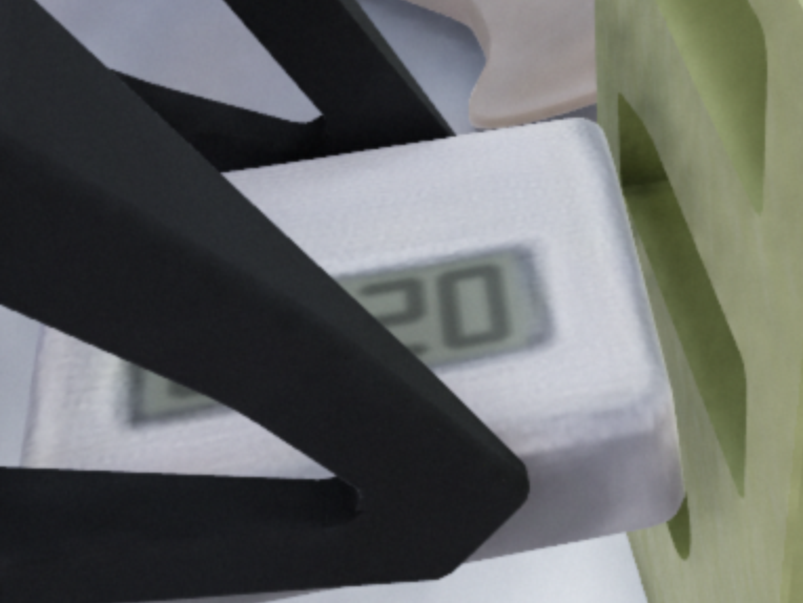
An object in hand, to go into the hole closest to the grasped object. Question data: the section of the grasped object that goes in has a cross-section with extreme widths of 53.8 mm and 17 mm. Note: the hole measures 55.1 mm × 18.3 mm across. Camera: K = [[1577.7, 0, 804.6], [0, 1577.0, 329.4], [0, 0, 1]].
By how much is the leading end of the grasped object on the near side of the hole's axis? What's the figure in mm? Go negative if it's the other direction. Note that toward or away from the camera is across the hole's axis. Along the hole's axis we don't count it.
1
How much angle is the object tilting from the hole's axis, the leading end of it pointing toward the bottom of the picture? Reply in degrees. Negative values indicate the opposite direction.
-1
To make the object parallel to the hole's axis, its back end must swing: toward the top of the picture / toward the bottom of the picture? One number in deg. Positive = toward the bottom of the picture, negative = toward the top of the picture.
-1
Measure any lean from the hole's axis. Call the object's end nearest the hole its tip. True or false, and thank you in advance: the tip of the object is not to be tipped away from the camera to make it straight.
False
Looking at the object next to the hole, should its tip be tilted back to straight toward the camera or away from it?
Its tip should be tilted back away from the camera.
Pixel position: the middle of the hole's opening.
(675,264)
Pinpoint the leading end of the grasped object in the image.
(640,285)
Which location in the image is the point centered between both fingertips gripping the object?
(457,339)
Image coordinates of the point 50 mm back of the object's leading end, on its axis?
(157,372)
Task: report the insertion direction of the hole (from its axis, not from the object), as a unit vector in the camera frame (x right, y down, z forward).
[0.95, -0.16, 0.27]
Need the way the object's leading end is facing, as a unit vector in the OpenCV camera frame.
[0.97, -0.18, 0.15]
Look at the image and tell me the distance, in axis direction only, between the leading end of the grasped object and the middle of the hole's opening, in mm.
4 mm
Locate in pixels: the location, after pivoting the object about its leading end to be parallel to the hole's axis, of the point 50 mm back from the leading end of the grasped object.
(143,362)
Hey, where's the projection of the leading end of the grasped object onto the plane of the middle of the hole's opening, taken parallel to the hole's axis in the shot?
(679,279)
